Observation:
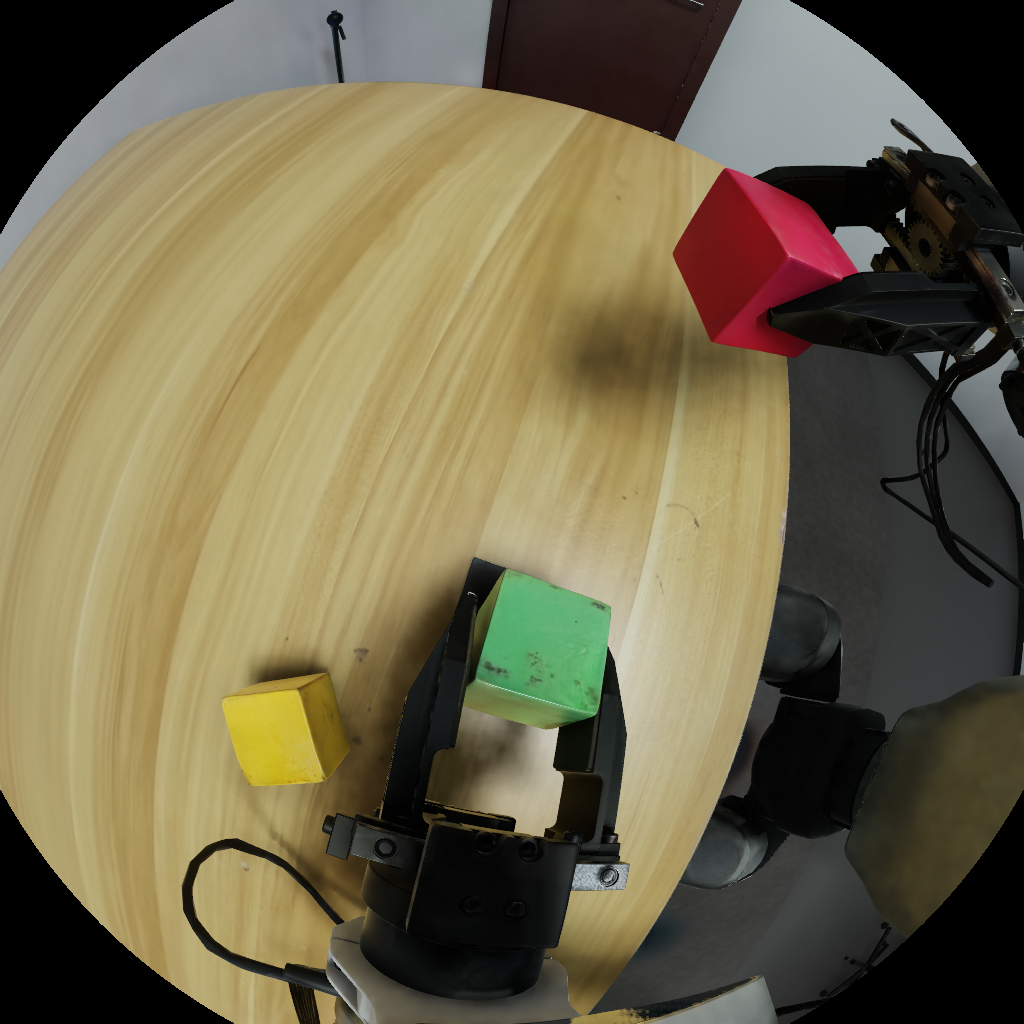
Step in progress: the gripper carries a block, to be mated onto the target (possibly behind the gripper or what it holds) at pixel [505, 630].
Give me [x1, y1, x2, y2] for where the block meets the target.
[290, 460, 600, 770]
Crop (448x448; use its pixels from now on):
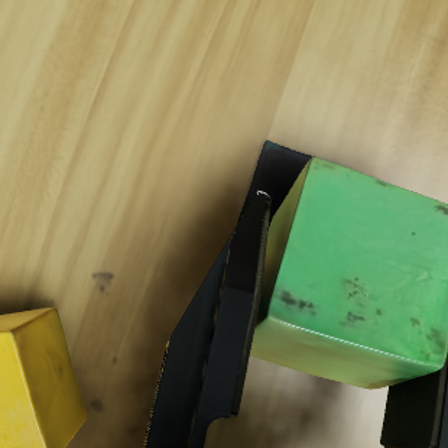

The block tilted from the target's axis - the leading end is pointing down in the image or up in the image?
down

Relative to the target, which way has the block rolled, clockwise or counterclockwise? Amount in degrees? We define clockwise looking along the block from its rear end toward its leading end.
1.3° clockwise

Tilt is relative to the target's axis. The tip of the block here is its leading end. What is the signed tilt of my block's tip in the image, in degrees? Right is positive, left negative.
-11.2°

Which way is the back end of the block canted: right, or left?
It's canted right.

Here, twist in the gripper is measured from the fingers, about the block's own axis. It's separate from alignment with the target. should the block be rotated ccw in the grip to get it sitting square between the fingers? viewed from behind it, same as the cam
yes

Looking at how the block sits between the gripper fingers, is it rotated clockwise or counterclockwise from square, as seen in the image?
Clockwise

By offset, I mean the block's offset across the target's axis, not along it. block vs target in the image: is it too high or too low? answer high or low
low

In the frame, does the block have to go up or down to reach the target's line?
It has to go up in the frame.

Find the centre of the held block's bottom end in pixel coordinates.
(320,304)

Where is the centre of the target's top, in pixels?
(311,245)

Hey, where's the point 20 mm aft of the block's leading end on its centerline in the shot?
(346,284)

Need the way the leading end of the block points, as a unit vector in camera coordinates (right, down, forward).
[-0.30, 0.58, 0.76]

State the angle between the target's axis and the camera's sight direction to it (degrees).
7.4

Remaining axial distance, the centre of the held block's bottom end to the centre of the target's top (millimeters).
Hard to tell from nearly end-on: roughly 23 to 42 mm. A side view would help.

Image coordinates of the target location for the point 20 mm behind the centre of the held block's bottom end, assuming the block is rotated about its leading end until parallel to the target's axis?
(331,318)

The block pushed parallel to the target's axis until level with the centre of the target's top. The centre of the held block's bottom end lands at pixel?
(310,291)

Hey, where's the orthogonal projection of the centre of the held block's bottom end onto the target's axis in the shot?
(322,251)

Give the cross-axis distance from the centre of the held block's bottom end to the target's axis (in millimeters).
14.5
